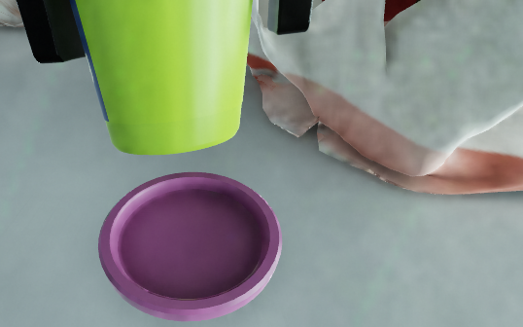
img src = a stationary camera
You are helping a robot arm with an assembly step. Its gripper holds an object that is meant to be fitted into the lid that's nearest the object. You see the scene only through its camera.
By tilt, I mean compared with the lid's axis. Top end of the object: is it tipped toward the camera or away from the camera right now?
away
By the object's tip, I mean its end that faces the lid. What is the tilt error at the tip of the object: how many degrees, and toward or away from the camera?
22.3° toward the camera
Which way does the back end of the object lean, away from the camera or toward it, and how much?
Away from the camera, 22.3 degrees.
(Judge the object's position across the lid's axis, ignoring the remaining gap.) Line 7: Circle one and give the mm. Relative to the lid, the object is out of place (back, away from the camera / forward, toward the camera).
Back, away from the camera, 27.0 mm
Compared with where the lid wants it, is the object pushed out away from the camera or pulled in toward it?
Pushed out
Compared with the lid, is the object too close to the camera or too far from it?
Too far
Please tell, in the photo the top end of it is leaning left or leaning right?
left
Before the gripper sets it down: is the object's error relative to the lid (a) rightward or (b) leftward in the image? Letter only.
b
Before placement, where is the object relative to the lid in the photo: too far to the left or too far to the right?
It's too far to the left.
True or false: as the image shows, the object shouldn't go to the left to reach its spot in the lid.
True
